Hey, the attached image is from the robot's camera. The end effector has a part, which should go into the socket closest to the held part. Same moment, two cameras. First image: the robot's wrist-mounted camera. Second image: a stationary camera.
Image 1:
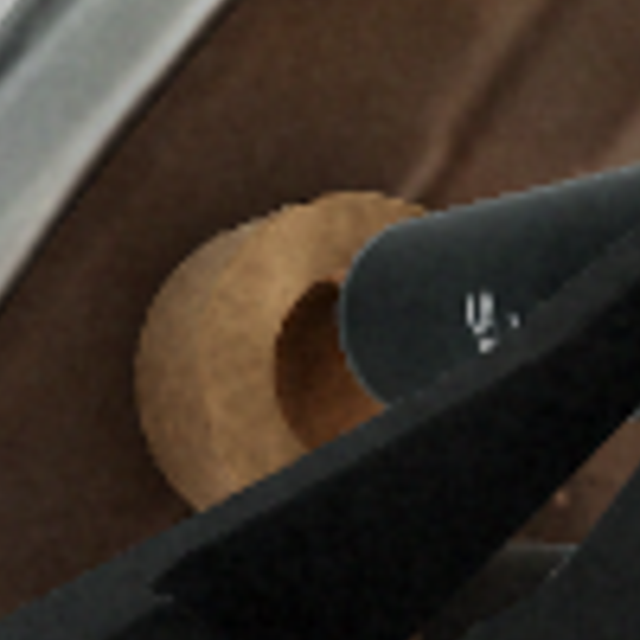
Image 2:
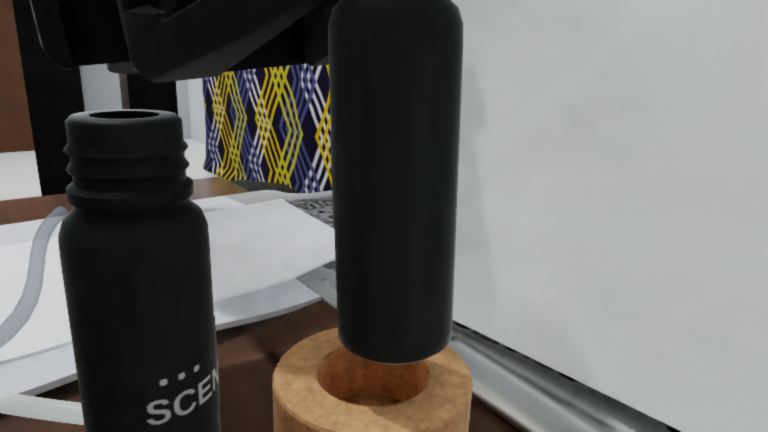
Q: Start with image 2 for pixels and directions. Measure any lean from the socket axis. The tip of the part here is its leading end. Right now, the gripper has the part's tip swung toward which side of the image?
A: Right

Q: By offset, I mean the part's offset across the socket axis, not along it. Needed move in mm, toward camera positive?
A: -3.6 mm

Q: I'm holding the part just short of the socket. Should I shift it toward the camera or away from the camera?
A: I should shift it away from the camera.

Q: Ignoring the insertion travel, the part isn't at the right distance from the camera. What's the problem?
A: It's too close to the camera.

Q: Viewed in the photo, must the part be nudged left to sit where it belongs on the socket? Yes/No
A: Yes

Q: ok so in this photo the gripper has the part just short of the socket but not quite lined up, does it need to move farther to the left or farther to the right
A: farther to the left

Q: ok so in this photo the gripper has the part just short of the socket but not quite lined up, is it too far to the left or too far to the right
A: too far to the right
